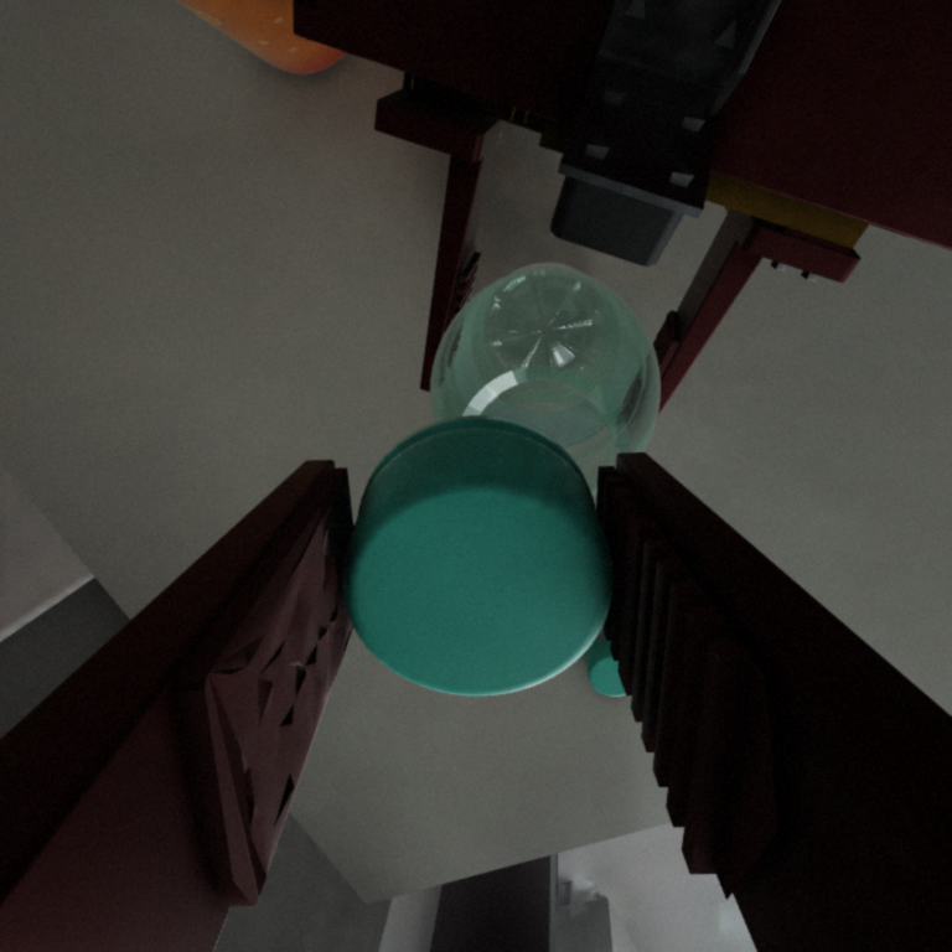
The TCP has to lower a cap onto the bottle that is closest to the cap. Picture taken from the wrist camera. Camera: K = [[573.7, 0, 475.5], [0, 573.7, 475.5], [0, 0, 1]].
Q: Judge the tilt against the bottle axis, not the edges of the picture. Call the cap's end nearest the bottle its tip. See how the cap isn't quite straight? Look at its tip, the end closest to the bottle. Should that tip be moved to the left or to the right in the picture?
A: Right
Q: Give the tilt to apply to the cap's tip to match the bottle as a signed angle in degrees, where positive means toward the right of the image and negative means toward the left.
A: +8°
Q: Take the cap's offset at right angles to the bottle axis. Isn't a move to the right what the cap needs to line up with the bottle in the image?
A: Yes
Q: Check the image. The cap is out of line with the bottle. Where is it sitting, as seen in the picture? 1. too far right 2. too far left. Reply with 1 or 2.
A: 2
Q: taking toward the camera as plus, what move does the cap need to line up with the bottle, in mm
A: +1.2 mm
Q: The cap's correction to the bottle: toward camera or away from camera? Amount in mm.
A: Toward camera, 1.2 mm.
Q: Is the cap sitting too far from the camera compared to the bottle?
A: Yes
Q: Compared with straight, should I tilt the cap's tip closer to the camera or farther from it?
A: Farther from the camera.
